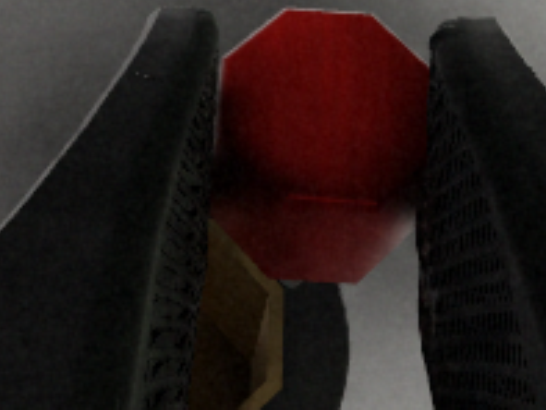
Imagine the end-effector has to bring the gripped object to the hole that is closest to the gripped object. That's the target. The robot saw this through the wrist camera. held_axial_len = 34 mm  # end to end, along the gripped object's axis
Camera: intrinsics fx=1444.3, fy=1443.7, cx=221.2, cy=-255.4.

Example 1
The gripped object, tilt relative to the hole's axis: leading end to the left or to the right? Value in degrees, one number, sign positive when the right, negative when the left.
+1.0
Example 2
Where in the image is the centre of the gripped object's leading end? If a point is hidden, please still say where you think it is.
[290, 277]
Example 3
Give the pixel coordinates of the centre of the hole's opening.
[165, 328]
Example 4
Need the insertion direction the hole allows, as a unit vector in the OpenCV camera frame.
[-0.07, 0.67, 0.74]
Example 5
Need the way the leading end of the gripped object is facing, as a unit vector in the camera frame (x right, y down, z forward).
[-0.05, 0.67, 0.74]
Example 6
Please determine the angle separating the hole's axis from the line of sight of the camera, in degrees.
20.5
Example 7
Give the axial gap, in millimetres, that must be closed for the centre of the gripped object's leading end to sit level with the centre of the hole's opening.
15 mm
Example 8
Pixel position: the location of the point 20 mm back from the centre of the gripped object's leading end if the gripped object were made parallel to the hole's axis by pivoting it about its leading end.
[316, 181]
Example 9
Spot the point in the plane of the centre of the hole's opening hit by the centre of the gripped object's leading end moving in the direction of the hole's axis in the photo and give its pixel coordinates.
[275, 334]
